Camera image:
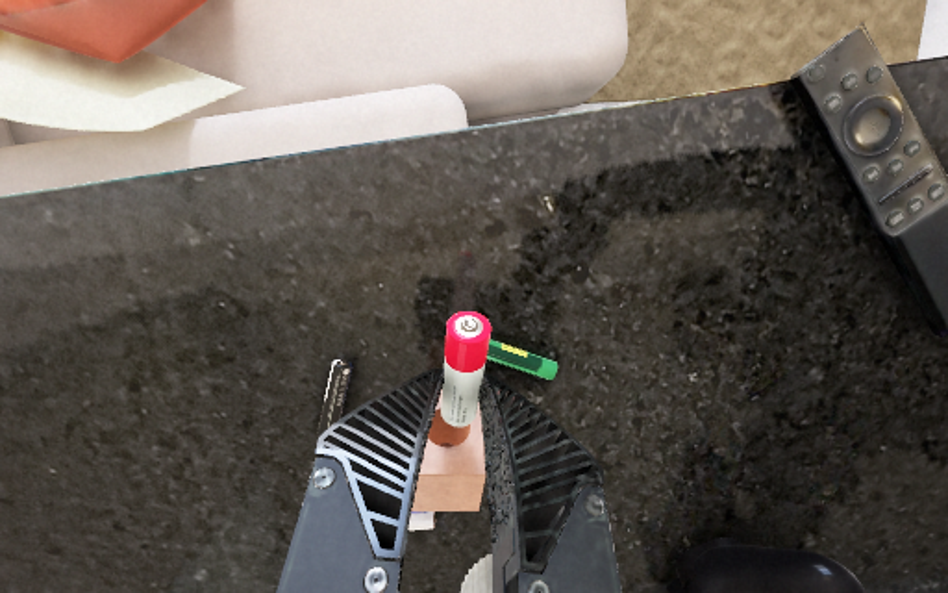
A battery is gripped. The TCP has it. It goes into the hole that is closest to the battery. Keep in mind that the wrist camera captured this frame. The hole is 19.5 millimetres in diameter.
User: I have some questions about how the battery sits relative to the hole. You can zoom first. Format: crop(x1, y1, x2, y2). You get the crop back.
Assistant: crop(350, 320, 570, 540)
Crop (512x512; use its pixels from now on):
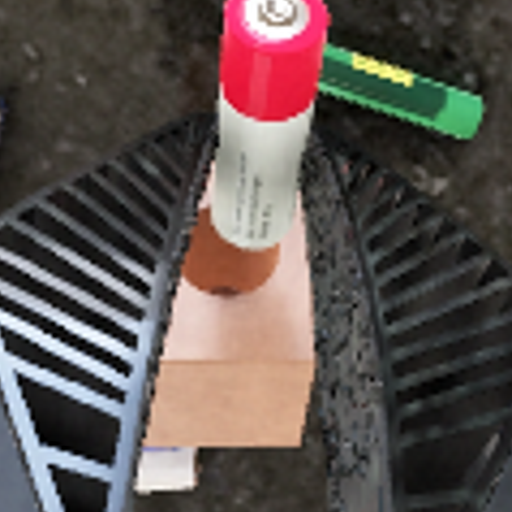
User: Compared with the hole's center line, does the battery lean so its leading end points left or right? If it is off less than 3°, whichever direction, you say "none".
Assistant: none
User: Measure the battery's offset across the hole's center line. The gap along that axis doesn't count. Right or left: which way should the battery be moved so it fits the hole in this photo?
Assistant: left
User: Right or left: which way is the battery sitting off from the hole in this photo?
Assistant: right
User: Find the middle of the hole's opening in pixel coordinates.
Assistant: [227, 248]
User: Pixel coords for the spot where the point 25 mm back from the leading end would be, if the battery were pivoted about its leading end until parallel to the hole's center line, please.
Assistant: [262, 116]
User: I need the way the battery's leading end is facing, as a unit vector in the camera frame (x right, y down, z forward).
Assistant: [-0.09, 0.73, 0.68]
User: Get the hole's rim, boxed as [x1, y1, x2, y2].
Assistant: [174, 203, 279, 297]
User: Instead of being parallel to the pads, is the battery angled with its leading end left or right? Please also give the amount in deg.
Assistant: 4° right
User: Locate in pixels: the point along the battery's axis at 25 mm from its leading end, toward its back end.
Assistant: [263, 122]
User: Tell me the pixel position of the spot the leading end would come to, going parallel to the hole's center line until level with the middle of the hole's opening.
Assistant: [247, 275]
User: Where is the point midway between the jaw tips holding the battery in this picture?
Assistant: [264, 104]
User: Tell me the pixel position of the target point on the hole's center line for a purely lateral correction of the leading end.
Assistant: [231, 185]
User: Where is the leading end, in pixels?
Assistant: [253, 212]
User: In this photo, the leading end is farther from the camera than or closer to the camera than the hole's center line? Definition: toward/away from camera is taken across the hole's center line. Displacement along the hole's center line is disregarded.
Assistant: closer
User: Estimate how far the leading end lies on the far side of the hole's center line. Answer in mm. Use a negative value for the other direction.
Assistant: -5
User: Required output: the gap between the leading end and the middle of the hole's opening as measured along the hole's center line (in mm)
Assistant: 19
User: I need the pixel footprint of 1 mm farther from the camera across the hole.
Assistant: 4.8
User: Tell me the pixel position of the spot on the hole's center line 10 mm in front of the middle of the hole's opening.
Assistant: [229, 217]
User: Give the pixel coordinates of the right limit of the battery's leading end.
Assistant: [294, 216]
